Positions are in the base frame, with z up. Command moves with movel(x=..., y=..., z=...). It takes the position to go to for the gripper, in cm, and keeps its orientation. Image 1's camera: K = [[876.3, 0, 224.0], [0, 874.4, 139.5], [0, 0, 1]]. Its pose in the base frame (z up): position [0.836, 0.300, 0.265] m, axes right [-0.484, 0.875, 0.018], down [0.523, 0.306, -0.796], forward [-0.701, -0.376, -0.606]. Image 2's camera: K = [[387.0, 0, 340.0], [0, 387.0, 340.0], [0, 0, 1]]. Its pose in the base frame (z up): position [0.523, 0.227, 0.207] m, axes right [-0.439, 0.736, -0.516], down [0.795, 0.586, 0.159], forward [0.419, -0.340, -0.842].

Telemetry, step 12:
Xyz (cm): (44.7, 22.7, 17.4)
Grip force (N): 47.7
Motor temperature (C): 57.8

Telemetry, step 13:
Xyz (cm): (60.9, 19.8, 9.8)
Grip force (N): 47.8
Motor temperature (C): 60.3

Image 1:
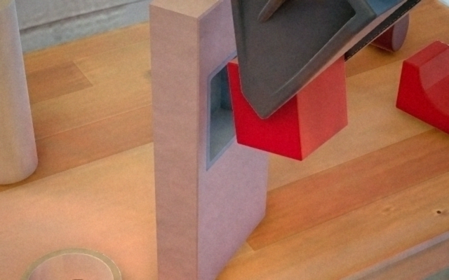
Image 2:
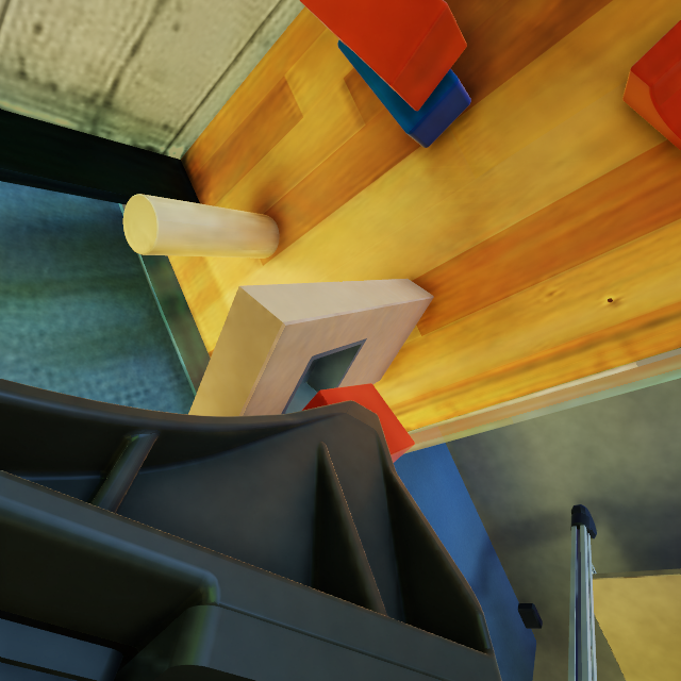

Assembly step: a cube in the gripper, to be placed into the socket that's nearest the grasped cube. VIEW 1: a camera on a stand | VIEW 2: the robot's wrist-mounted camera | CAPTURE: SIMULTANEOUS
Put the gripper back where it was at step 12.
movel(x=44.7, y=22.7, z=17.4)
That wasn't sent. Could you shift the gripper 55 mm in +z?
movel(x=60.9, y=19.8, z=15.3)
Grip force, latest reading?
47.8 N
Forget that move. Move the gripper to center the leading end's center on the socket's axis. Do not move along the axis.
movel(x=60.8, y=19.8, z=8.8)
